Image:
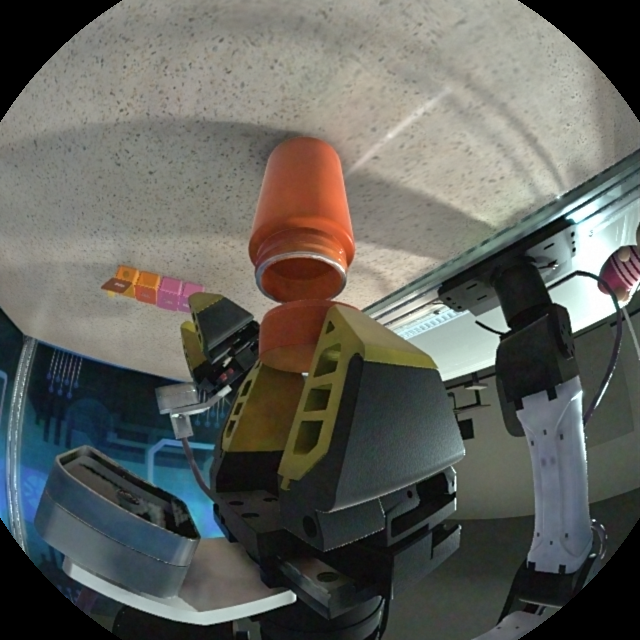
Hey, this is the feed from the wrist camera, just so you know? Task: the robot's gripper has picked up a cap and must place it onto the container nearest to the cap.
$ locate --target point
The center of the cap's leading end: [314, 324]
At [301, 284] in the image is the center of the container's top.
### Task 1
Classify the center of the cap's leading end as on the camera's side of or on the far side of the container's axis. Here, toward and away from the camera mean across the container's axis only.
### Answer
Far side
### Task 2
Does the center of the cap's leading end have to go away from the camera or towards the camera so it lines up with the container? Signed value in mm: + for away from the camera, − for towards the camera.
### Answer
-15.2
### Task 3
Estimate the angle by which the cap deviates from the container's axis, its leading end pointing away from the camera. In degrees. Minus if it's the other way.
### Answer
-2.6
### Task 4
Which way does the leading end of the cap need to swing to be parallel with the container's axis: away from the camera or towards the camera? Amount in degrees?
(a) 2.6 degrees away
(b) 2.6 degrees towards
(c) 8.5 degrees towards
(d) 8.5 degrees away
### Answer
a
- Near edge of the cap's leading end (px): [315, 299]
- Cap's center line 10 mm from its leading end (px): [314, 344]
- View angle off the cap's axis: 66.6 degrees
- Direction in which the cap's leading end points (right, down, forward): [-0.01, -0.91, 0.41]
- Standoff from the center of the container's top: 12.7 mm
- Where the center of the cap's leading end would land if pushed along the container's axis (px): [314, 301]
